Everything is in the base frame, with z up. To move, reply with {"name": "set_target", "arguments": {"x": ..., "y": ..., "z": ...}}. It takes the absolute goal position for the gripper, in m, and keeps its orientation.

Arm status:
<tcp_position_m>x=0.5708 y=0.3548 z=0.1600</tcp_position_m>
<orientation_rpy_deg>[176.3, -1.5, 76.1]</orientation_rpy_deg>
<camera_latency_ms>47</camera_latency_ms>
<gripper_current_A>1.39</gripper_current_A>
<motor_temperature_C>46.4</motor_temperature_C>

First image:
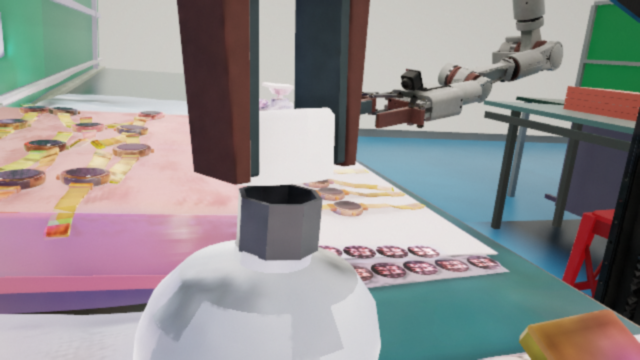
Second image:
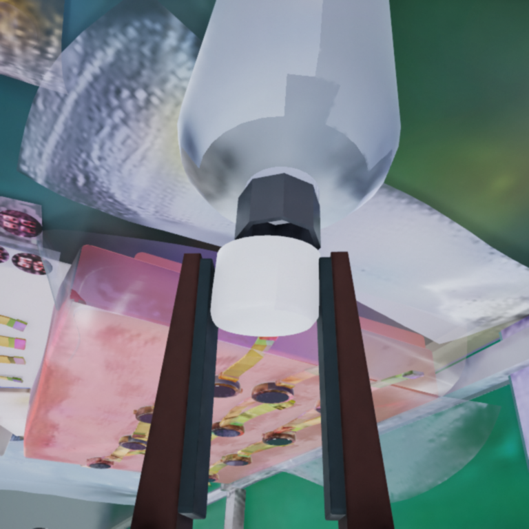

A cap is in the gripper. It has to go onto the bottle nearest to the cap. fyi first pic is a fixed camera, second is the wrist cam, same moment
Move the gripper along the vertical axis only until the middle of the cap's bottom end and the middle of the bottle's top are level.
{"name": "set_target", "arguments": {"x": 0.5708, "y": 0.3548, "z": 0.1565}}
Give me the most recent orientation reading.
[176.3, -1.5, 76.1]
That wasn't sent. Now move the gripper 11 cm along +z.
{"name": "set_target", "arguments": {"x": 0.5708, "y": 0.3548, "z": 0.2700}}
